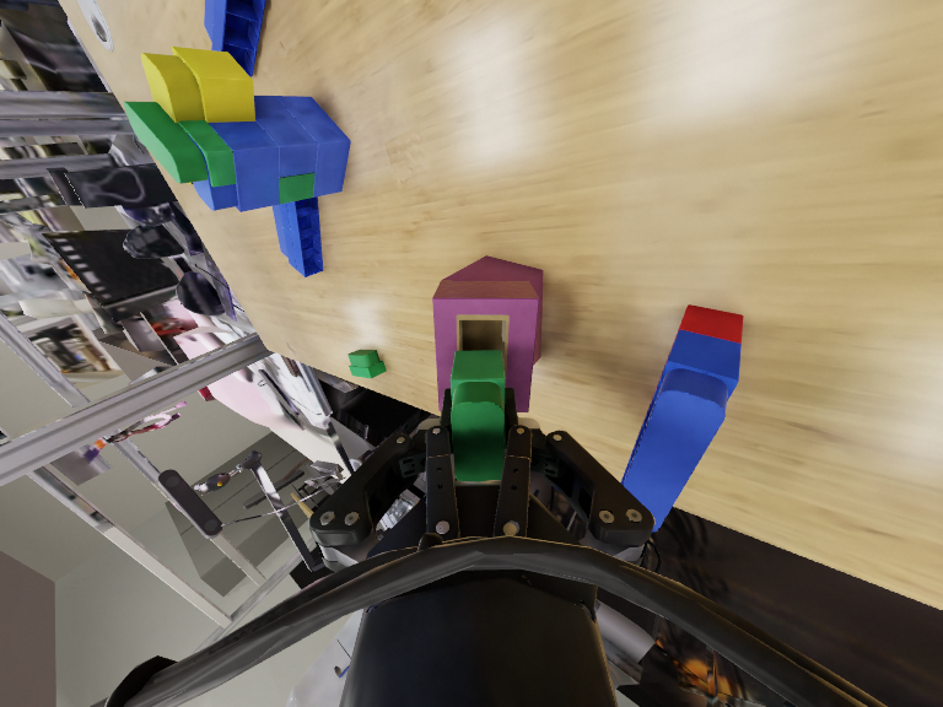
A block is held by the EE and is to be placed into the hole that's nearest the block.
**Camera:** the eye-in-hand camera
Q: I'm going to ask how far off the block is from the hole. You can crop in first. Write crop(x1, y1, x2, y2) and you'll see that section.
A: crop(410, 300, 610, 500)
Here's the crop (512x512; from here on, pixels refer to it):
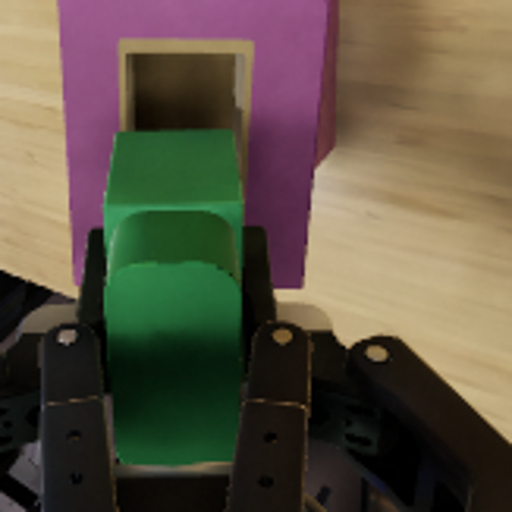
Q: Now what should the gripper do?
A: Move the block 2.1 mm to the right and 16.8 mm nearer to the camera. Then guide it straight in.
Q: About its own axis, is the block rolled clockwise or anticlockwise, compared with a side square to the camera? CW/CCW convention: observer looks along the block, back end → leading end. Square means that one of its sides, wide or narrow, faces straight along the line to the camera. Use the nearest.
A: anticlockwise
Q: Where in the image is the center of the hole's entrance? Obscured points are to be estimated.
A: [184, 159]
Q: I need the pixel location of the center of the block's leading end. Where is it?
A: [176, 231]
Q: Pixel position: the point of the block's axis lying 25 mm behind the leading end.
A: [176, 285]
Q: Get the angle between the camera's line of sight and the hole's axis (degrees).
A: 28
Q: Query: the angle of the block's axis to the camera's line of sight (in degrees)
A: 33
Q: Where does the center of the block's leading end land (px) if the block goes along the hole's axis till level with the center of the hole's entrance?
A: [176, 210]
